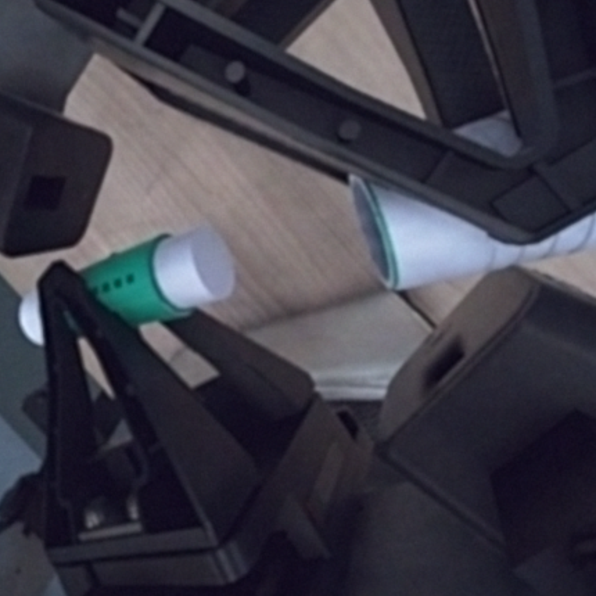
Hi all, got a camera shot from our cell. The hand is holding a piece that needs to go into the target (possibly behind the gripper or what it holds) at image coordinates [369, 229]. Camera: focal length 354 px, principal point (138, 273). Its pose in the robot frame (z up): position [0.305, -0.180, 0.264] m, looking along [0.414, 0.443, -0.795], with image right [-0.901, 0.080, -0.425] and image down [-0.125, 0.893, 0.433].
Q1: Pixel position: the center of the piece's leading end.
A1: (214, 260)

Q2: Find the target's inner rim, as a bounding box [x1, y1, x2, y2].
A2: [351, 176, 390, 281]

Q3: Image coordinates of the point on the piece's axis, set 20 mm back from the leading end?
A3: (156, 279)

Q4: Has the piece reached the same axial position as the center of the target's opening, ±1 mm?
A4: No

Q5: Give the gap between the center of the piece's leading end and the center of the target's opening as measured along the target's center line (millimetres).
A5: 33.2

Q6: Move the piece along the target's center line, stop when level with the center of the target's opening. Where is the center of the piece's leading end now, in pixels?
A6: (358, 217)

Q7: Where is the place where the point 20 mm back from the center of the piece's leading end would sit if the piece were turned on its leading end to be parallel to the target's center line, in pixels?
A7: (147, 281)

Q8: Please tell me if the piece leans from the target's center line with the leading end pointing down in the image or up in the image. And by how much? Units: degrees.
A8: 1 degree up

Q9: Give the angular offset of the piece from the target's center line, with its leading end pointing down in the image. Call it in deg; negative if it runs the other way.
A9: -1

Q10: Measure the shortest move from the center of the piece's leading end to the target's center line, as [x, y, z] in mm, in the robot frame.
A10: [-1.1, -0.8, 9.8]

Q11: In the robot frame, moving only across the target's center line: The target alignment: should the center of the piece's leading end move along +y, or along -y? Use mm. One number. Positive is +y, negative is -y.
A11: -0.8

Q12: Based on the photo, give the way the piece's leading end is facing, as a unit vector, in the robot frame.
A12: [-0.88, -0.46, 0.10]

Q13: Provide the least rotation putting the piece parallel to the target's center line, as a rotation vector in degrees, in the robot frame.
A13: [6, -12, -6]

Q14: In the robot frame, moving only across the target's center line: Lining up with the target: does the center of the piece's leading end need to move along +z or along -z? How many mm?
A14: 9.8 mm +z

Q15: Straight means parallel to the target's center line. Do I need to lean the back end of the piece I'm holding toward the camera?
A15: Yes.

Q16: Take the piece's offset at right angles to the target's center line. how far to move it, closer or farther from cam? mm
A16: closer, 9.4 mm

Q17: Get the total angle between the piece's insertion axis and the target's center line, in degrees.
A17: 15
